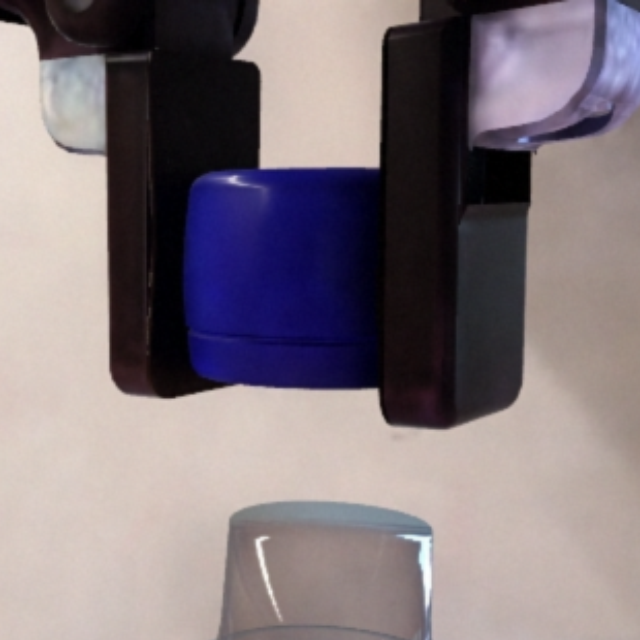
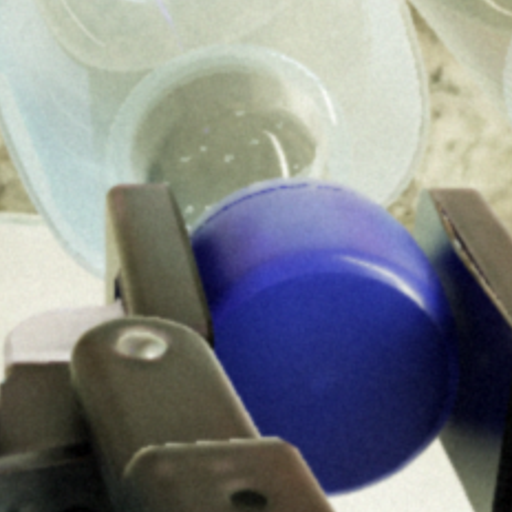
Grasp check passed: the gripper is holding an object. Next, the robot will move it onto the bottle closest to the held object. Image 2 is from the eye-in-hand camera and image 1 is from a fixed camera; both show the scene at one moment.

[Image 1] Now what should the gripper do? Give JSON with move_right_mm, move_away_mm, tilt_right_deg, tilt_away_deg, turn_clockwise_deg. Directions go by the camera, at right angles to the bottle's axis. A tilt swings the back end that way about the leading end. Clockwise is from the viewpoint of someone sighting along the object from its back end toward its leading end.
{"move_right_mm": 2.0, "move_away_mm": -2.7, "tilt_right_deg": 0, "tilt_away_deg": 0, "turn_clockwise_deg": 0}
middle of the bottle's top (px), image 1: (329, 523)
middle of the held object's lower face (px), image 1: (318, 373)
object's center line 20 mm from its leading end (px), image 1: (323, 189)
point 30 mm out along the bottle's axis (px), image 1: (341, 253)
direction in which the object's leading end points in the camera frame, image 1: [0.00, 0.97, 0.23]
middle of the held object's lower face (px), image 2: (288, 289)
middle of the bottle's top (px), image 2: (245, 218)
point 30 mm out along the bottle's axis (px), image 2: (279, 334)
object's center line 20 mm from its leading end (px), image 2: (319, 377)
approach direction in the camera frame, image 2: [0.01, -0.41, 0.91]
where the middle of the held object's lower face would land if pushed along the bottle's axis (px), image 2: (269, 229)
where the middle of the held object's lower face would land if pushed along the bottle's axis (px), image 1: (312, 517)
